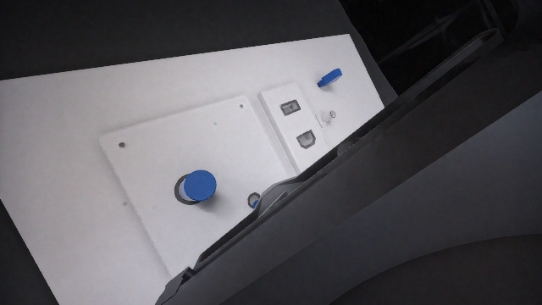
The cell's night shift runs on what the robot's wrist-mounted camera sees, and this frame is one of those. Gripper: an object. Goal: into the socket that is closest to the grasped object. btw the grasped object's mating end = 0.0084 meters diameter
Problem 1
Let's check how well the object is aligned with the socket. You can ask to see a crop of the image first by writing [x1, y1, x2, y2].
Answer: [200, 160, 300, 260]
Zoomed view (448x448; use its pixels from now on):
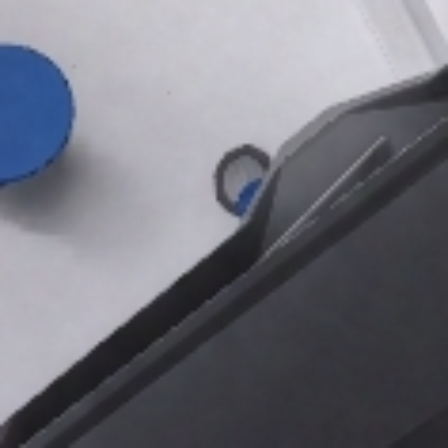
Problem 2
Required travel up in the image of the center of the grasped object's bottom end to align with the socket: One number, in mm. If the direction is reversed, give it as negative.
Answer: 4.1
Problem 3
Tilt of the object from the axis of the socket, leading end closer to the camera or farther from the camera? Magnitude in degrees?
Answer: Hard to tell from this view: probably between 38° closer and 10° farther. A closer look or another angle would help.
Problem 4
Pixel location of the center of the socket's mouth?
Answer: [246, 181]
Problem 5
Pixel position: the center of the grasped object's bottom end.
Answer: [256, 206]
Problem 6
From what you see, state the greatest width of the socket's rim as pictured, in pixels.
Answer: 50
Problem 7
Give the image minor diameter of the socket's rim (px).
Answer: 44
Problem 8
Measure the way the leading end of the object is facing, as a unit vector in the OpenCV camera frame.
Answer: [-0.60, 0.38, 0.70]
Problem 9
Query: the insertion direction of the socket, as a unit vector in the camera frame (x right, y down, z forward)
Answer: [-0.47, 0.21, 0.85]
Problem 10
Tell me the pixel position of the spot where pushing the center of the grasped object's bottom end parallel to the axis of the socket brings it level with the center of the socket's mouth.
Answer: [244, 205]
